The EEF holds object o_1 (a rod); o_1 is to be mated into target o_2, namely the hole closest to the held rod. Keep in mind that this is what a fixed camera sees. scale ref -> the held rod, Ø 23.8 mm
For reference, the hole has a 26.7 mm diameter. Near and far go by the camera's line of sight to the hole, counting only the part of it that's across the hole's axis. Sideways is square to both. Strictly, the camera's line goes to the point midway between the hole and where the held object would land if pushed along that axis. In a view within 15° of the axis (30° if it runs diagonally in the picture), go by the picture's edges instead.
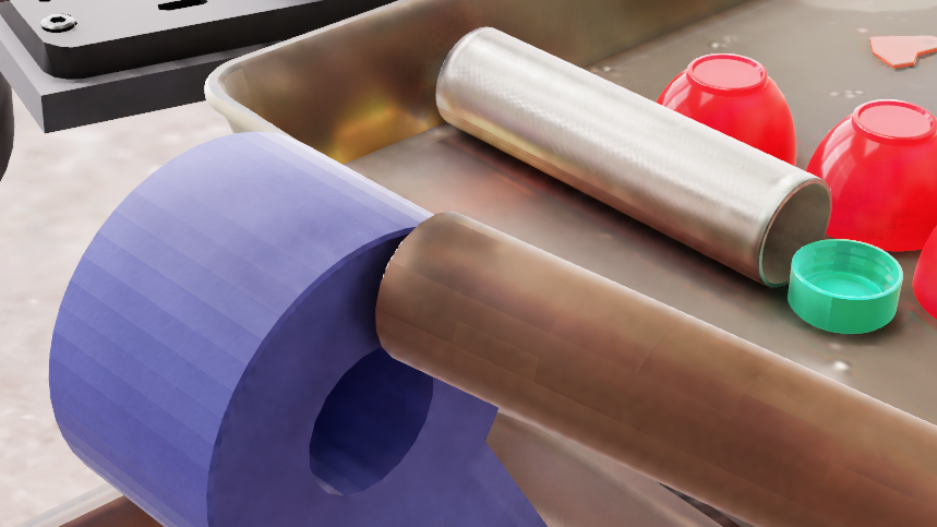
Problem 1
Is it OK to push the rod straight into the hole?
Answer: Not yet. Tilt the rod's tail end 5° toward the bottom of the picture, pivoting on its leading end. Move the rod 2.19 cm toward the bottom of the picture and 1.26 cm away from the viewer. Then slide it straight in.
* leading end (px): (421, 283)
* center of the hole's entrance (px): (372, 419)
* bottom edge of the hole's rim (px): (327, 493)
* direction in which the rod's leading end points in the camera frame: [-0.75, -0.35, 0.57]
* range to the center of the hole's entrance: 29.2 cm
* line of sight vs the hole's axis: 55°
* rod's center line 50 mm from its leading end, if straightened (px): (679, 432)
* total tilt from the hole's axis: 5°
